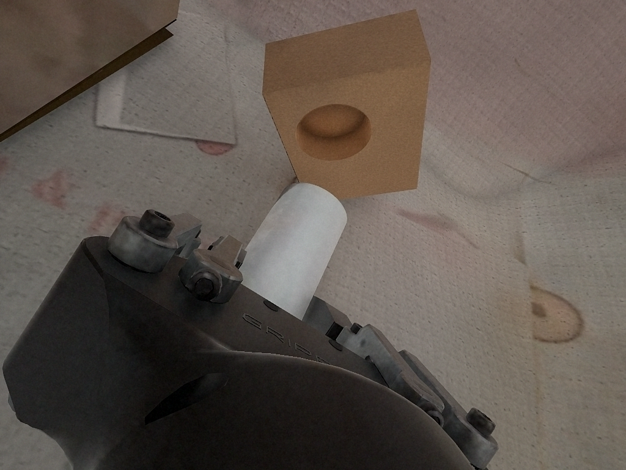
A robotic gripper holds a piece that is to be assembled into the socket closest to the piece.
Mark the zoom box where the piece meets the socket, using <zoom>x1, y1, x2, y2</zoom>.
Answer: <zoom>170, 0, 530, 360</zoom>
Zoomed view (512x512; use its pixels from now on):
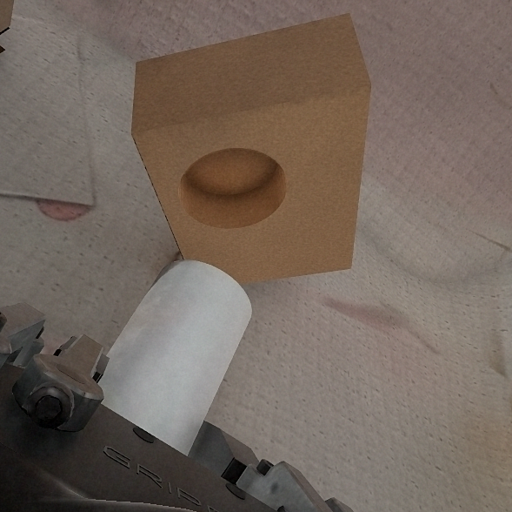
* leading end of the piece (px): (204, 297)
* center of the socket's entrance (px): (232, 192)
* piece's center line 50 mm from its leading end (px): (149, 396)
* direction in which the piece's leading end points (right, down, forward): [0.39, -0.75, 0.53]
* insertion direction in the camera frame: [-0.02, -0.88, 0.47]
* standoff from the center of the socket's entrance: 37.4 mm
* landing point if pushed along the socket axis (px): (202, 228)
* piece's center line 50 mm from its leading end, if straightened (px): (207, 413)
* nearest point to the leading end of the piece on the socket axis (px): (237, 266)
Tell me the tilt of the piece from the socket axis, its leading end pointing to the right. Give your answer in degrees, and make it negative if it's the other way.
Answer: 24
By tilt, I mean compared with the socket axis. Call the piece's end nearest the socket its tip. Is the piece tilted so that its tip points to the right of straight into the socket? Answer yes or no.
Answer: yes
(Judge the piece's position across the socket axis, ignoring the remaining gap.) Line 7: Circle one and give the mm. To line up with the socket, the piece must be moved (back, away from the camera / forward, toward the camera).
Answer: Forward, toward the camera, 20.8 mm
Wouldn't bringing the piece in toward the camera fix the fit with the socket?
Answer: Yes
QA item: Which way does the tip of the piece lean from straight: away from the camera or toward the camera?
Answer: The tip leans 9° away from the camera.
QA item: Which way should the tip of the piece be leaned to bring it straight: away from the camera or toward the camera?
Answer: The tip should be leaned 9° toward the camera.
